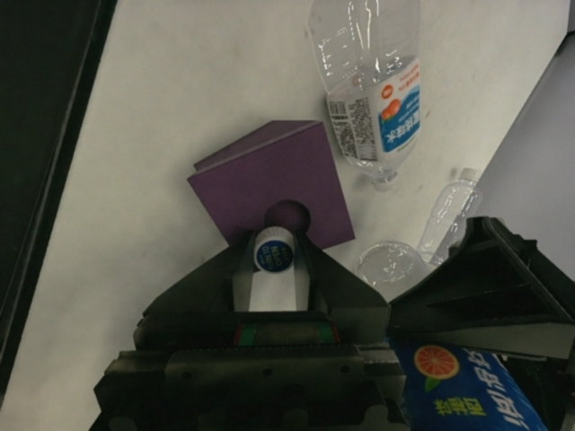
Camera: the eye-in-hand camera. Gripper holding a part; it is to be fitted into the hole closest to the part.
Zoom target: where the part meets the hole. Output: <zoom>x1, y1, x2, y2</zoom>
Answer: <zoom>180, 120, 330, 270</zoom>
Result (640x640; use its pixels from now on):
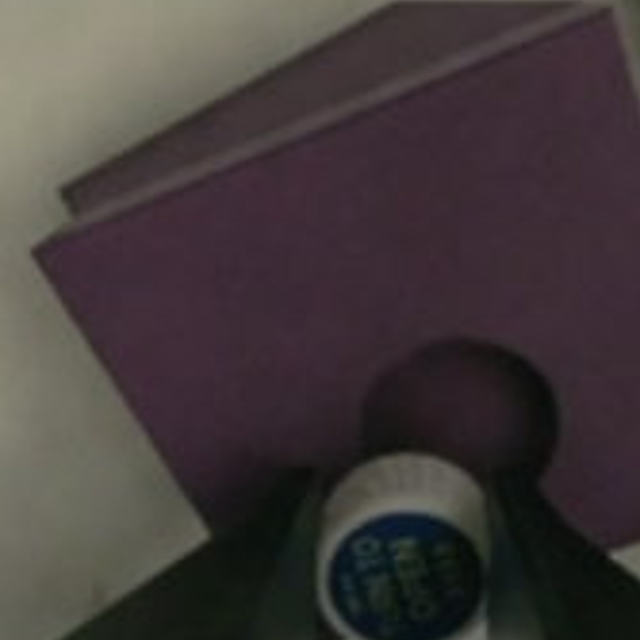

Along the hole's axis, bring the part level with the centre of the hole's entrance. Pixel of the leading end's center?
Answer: [407, 519]

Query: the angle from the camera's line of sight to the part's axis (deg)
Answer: 29 deg

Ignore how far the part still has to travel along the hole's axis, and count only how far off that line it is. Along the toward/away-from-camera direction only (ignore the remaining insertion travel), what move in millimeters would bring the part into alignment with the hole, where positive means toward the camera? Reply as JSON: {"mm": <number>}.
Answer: {"mm": 17}

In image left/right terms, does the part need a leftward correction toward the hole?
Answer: No

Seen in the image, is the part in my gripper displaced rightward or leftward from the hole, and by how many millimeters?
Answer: Leftward, 9 mm

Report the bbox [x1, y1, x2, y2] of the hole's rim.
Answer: [357, 339, 559, 517]

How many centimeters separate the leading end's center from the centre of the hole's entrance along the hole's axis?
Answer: 0.4 cm

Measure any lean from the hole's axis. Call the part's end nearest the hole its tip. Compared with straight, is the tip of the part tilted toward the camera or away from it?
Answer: The tip is tilted 6° away from the camera.

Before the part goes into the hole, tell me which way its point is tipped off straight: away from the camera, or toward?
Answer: Away

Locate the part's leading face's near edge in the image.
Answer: [404, 453]

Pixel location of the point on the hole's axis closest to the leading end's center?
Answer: [460, 444]

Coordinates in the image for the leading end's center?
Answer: [407, 532]

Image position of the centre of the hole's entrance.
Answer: [459, 432]

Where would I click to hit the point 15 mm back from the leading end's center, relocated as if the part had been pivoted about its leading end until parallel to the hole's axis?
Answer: [407, 587]
